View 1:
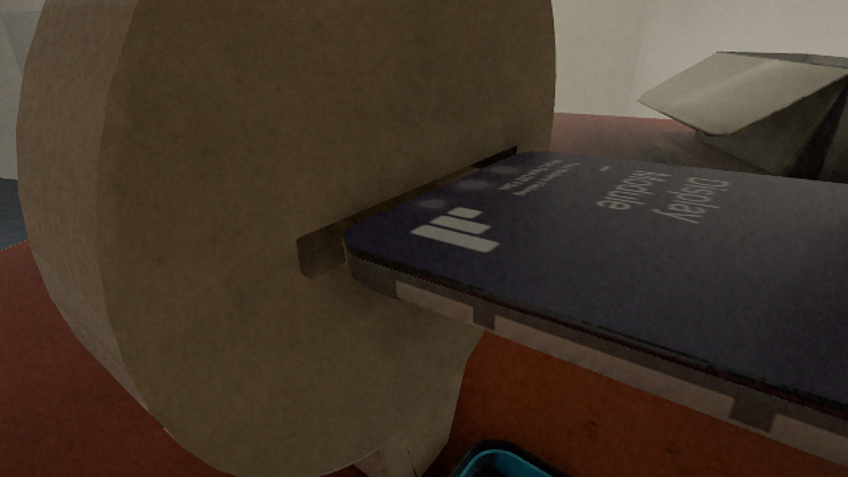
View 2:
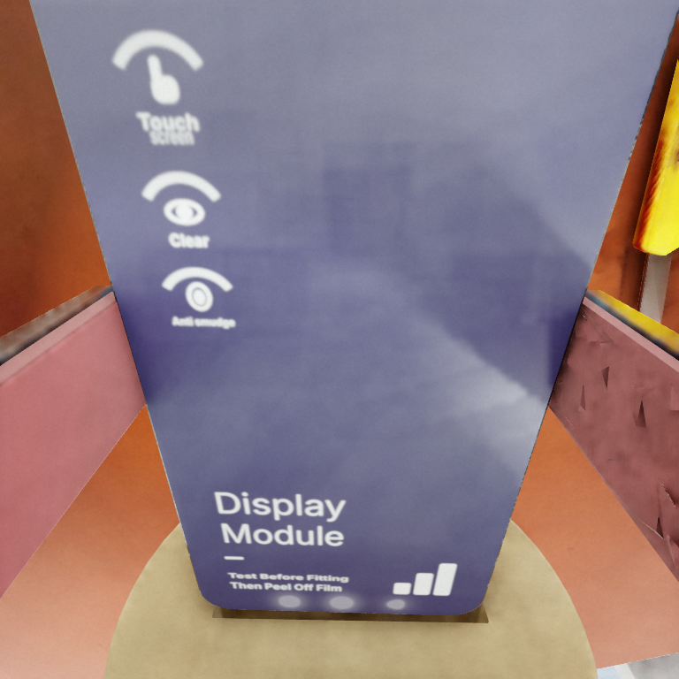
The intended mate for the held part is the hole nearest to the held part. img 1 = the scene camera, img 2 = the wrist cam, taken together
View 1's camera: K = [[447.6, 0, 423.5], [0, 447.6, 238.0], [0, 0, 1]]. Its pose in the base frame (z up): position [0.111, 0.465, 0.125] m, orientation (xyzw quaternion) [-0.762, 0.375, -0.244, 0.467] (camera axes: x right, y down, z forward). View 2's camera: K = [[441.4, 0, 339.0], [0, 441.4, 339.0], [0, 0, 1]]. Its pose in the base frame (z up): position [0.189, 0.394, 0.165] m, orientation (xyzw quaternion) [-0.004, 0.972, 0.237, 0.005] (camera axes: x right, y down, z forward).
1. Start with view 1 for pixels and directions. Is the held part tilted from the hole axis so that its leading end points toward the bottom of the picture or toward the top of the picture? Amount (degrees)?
down, 4°

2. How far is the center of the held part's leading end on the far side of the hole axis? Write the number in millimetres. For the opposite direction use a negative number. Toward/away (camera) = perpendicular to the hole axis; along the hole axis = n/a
2.4

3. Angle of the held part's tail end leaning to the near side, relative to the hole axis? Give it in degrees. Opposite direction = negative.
2

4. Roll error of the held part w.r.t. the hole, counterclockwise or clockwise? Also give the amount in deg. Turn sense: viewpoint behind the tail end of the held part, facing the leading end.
0°
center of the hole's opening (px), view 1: (437, 196)
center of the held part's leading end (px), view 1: (452, 196)
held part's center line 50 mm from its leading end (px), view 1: (720, 247)
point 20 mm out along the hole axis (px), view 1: (522, 221)
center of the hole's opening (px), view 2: (349, 605)
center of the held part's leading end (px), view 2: (340, 600)
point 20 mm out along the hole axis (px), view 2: (351, 558)
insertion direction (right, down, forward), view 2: [-0.01, 0.89, 0.46]
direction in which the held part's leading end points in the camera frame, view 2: [-0.01, 0.85, 0.53]
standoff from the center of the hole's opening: 2.2 mm
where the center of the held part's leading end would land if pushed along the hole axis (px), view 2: (340, 604)
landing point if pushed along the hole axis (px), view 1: (444, 193)
